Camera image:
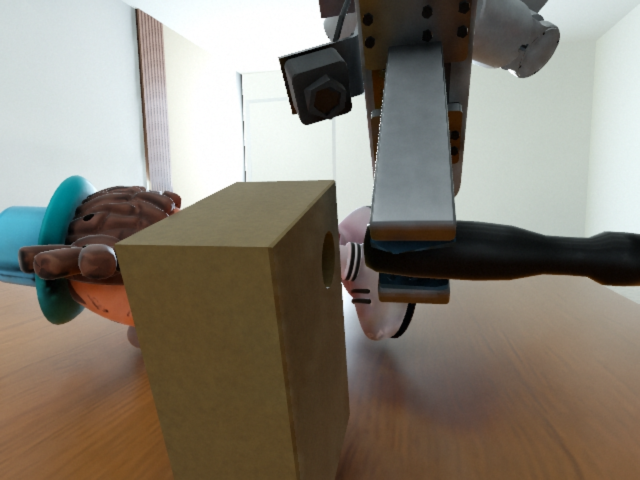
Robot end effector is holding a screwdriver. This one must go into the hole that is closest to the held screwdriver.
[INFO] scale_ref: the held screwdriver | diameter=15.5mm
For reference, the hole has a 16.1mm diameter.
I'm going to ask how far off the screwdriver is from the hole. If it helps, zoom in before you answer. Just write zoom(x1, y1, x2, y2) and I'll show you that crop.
zoom(230, 40, 610, 420)
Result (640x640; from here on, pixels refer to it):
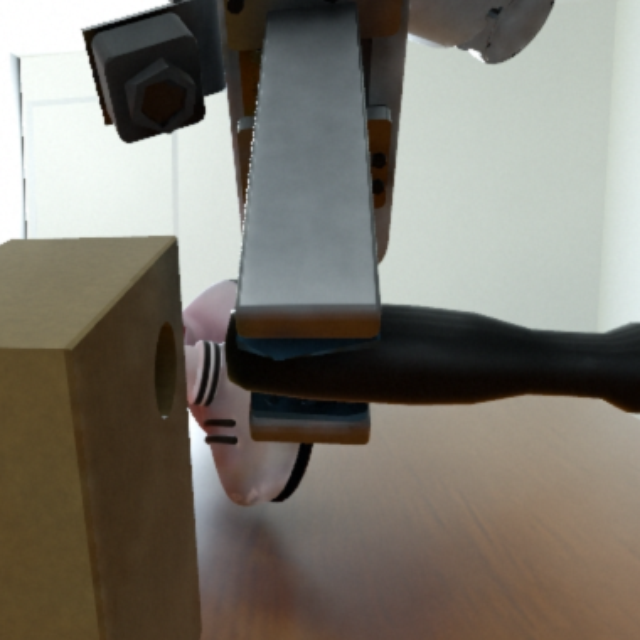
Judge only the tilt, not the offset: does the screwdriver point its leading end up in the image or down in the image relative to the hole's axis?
up
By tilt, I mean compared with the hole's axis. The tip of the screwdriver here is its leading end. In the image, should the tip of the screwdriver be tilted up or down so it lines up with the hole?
down
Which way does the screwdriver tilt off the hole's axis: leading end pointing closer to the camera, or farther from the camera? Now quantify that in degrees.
1.3° farther
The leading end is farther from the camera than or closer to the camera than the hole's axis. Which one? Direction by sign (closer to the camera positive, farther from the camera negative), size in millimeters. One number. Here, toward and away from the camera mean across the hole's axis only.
+1.8
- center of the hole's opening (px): [166, 370]
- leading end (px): [225, 344]
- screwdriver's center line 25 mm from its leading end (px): [387, 353]
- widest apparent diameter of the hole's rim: 96 px
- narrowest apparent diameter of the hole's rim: 22 px
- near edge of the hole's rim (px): [154, 370]
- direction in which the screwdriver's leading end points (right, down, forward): [-0.96, -0.05, 0.27]
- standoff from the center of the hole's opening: 10.2 mm
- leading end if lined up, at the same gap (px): [226, 371]
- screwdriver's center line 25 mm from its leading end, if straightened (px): [387, 346]
